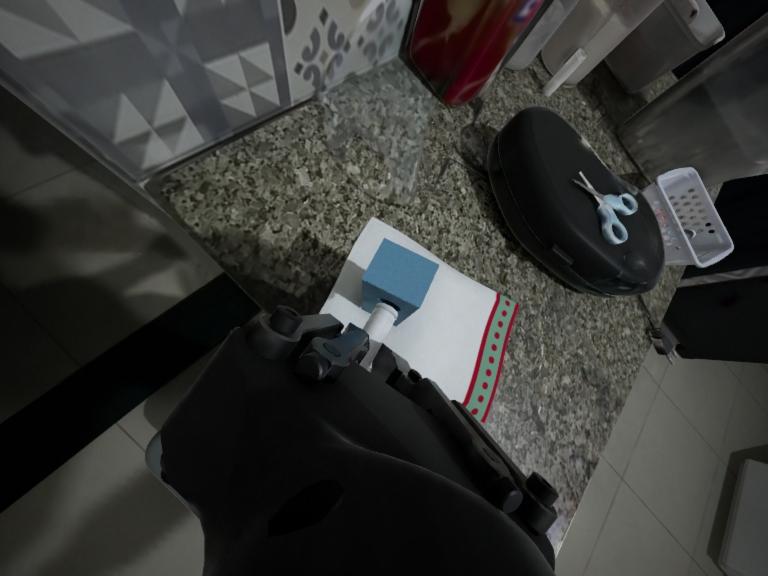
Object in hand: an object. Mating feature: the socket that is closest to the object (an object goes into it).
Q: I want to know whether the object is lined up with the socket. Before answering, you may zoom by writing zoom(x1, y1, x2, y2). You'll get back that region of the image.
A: zoom(320, 280, 420, 380)
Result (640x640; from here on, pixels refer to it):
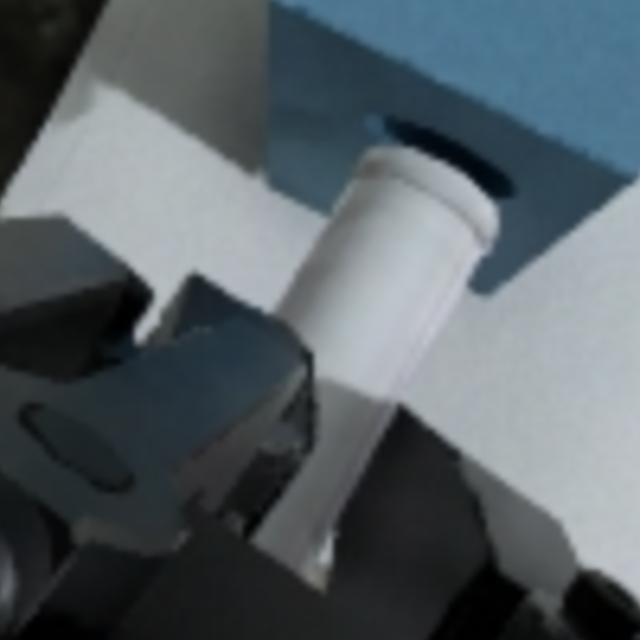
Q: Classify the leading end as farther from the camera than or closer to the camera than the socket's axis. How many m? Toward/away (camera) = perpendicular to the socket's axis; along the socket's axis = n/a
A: Hard to tell from this view: probably between 0.0010 m farther and 0.0150 m farther. A closer look or another angle would help.
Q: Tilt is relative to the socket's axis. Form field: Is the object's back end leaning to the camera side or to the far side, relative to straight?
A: The back end leans 10° to the camera side.
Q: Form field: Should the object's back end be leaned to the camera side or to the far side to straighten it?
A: The back end should be leaned 10° to the far side.
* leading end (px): [431, 189]
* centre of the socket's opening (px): [440, 157]
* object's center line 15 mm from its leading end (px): [370, 297]
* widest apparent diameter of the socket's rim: 169 px
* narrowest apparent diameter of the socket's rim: 39 px
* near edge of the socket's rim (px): [449, 138]
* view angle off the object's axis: 67 degrees
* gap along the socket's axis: 0.0029 m
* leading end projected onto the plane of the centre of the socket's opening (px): [442, 167]
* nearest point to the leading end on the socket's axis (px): [429, 180]
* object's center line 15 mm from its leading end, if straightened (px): [374, 305]
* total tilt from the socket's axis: 11 degrees
